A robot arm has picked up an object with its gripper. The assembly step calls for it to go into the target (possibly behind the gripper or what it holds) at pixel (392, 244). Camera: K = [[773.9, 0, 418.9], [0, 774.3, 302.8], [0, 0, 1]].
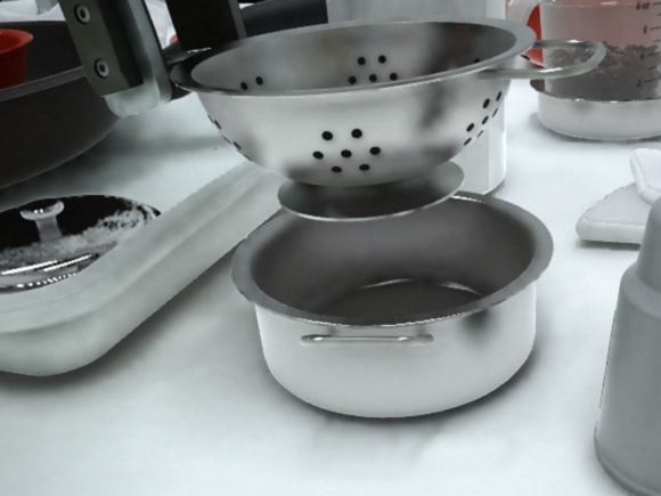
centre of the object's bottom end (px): (371, 185)
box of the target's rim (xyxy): [248, 192, 537, 316]
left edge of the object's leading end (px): (278, 195)
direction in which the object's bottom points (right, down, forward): [0.08, 0.88, 0.48]
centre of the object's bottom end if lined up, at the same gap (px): (386, 184)
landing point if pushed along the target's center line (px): (376, 245)
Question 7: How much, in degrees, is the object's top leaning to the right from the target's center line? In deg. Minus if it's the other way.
-1.3
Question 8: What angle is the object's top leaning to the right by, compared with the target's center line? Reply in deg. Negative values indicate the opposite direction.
-1.3
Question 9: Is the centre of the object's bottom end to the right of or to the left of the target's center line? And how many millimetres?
left, 5 mm
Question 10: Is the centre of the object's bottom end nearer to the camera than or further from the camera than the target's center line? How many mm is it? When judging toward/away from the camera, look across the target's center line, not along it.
further, 1 mm
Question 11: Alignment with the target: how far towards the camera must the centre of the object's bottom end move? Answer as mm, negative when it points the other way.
1
